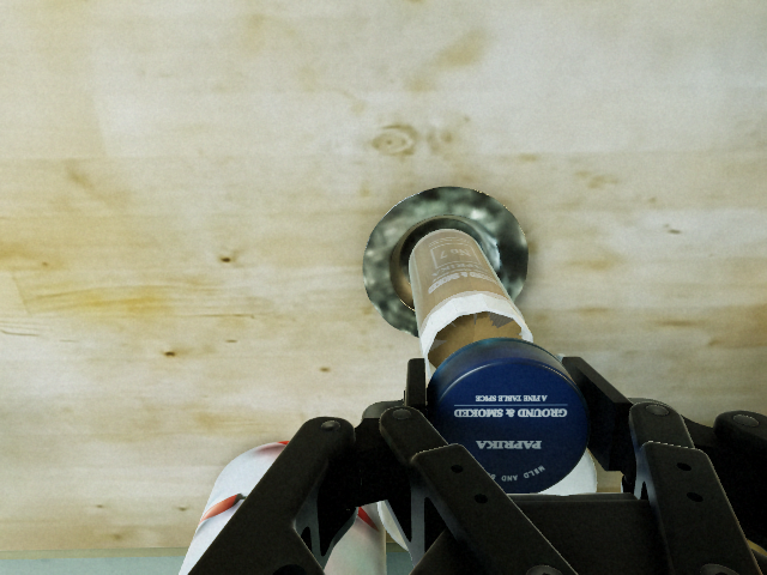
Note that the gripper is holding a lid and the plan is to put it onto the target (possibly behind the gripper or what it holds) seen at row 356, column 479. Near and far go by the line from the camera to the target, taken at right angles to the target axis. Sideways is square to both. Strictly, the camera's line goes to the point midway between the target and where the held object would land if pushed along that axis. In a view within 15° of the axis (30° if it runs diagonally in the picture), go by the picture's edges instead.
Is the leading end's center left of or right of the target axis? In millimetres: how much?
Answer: right, 0.2 mm
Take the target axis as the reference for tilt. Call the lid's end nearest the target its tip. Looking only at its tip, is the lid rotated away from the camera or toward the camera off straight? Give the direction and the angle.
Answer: Away from the camera, 10°
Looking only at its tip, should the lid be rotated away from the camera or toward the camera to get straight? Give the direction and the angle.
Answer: Toward the camera, 10°
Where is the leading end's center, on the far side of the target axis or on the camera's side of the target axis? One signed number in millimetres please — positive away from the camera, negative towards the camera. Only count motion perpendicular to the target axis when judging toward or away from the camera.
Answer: -0.4
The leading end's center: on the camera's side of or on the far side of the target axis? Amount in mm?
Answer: camera's side, 0.4 mm
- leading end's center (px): (498, 406)
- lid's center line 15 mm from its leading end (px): (508, 431)
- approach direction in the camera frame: [-0.02, -0.42, 0.91]
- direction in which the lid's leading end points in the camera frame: [0.05, -0.27, 0.96]
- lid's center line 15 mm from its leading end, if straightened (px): (510, 437)
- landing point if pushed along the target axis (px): (479, 355)
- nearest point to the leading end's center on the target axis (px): (498, 407)
